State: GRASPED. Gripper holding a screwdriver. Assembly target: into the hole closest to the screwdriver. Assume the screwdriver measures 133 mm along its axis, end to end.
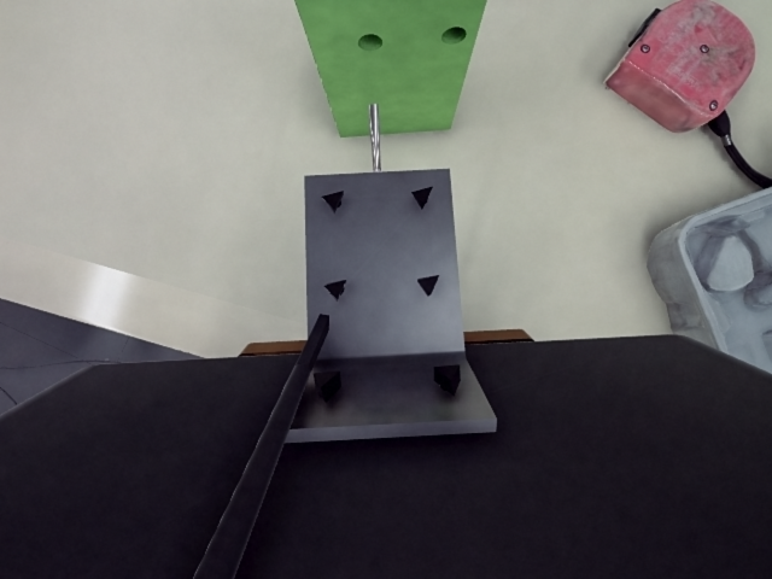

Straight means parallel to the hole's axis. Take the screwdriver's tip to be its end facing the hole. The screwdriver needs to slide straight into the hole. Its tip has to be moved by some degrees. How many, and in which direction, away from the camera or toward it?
20 degrees, away from the camera.
